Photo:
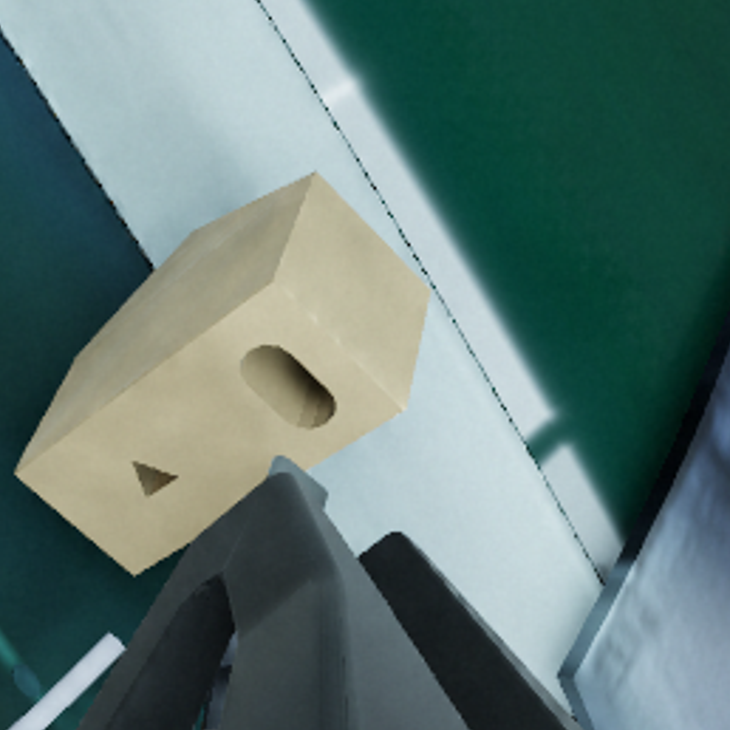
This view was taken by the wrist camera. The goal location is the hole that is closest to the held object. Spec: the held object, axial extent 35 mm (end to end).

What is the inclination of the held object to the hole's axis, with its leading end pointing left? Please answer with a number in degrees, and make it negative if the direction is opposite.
0

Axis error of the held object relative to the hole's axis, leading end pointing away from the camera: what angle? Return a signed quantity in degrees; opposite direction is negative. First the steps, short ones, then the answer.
If it were straight, the held object would be seen about 42° from end-on
It's seen about 51° from end-on
Its back end leans 51 - 42 = 9° farther from the camera, so its leading end points closer to the camera
Answer: -9

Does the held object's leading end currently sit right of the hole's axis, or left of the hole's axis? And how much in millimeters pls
right, 4.5 mm

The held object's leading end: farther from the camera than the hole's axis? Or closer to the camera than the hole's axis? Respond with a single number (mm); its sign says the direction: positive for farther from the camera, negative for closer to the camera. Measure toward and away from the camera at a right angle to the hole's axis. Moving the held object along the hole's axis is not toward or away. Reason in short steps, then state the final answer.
Leading end at [300, 477], hole at [287, 387]
Gap along the axis ≈ 10.1 mm
Pushed straight in, it lands at [316, 422]
Its miss has a component of 24.4 px farther from the camera
Scale that way ≈ 6.62 px/mm
Offset = 24.4 / 6.62 = 3.7 mm
Answer: 3.7
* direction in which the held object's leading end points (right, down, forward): [0.24, -0.73, 0.64]
